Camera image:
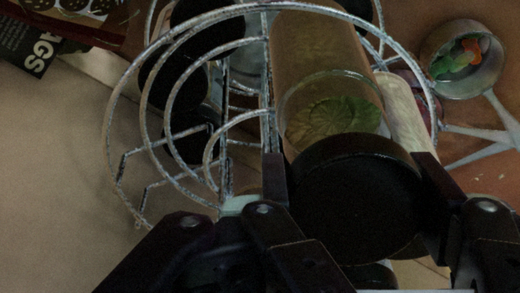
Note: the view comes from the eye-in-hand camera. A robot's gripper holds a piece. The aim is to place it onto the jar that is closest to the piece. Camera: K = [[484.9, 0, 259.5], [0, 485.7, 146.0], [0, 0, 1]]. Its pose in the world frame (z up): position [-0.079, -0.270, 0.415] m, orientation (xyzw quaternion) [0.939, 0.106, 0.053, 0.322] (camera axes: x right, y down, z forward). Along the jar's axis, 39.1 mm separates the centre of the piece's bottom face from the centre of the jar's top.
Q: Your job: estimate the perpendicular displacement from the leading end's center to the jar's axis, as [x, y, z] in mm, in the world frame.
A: [-0.2, 0.3, 0.0]

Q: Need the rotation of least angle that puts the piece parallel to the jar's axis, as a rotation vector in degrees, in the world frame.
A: [6, 3, 0]

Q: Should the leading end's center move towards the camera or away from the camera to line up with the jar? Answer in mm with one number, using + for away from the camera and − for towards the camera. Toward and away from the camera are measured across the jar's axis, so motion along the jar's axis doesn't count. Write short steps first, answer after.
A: Leading end at [349, 190], jar at [331, 121]
Gap along the axis ≈ 39.1 mm
Pushed straight on, it lands at [331, 122]
Its miss has a component of 0.8 px away from the camera
Scale that way ≈ 2.05 px/mm
Offset = 0.8 / 2.05 = 0.4 mm
Answer: -0.4

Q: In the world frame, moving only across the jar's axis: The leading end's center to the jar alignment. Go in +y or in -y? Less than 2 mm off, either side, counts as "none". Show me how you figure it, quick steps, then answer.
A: Move right ≈ 0.0 mm, along [0.86, 0.50, 0.00]
Move away from the camera ≈ -0.4 mm, along [0.50, -0.86, 0.00]
y: 0.0 × 0.5 + -0.4 × -0.86 = 0.3 mm
Answer: none

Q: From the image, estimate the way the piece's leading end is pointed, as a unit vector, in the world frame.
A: [0.05, -0.10, -0.99]

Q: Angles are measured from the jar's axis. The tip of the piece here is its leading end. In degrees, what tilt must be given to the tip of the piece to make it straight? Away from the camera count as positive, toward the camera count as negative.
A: -7°

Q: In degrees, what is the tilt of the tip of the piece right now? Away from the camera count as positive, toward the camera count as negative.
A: +7°

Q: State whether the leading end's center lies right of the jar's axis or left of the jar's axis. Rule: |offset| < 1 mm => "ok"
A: ok
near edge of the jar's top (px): [321, 81]
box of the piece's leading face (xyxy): [281, 131, 418, 241]
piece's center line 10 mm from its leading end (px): [354, 210]
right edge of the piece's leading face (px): [418, 174]
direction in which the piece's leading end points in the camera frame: [0.00, -0.53, 0.85]
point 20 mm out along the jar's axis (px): [339, 153]
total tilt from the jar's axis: 7°
